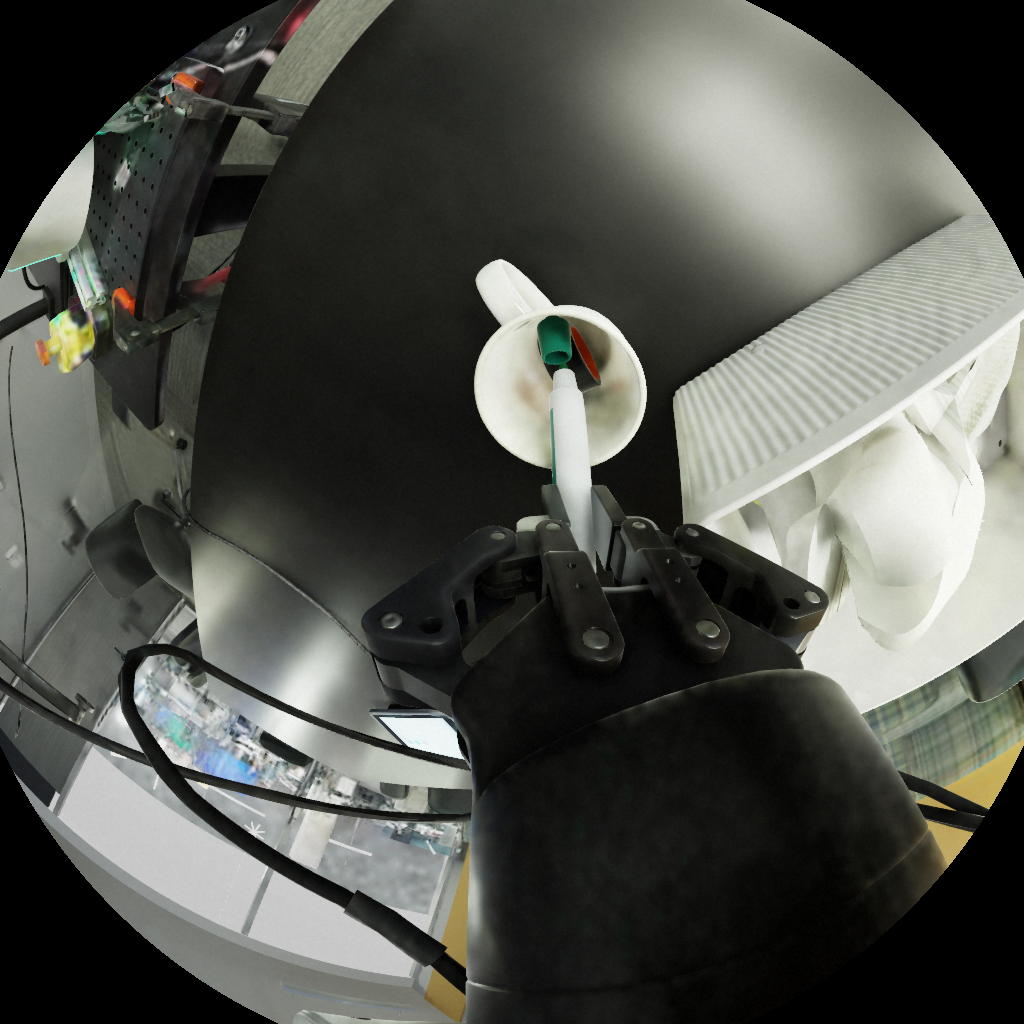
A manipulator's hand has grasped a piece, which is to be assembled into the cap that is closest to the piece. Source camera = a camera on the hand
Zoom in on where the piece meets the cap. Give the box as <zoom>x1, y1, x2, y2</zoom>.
<zoom>490, 320, 620, 450</zoom>
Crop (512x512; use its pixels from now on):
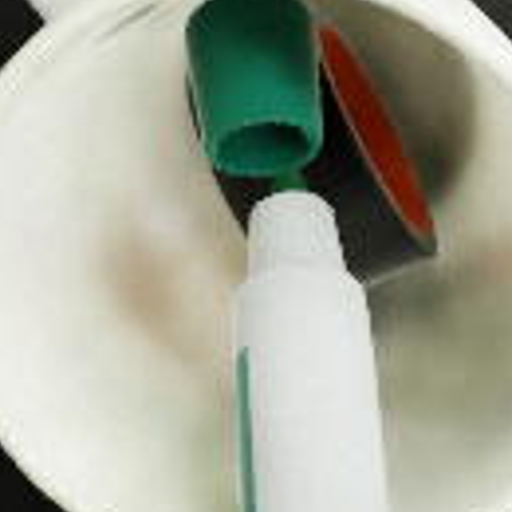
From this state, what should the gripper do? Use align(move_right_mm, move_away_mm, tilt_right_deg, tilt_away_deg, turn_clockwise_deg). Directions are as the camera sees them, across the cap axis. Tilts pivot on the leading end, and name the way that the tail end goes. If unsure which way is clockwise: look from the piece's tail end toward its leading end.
align(-3.1, 3.3, 0, 7, 0)
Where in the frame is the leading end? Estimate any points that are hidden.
x=287, y=175
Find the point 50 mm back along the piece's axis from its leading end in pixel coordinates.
x=313, y=495
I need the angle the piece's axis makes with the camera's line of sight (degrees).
51 degrees
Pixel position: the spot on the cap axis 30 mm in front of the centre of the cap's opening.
x=277, y=336
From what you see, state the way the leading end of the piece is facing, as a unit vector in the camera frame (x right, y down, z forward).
[0.00, -0.95, 0.30]
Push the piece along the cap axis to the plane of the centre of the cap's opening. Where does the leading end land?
x=284, y=134
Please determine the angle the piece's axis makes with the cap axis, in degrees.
7 degrees
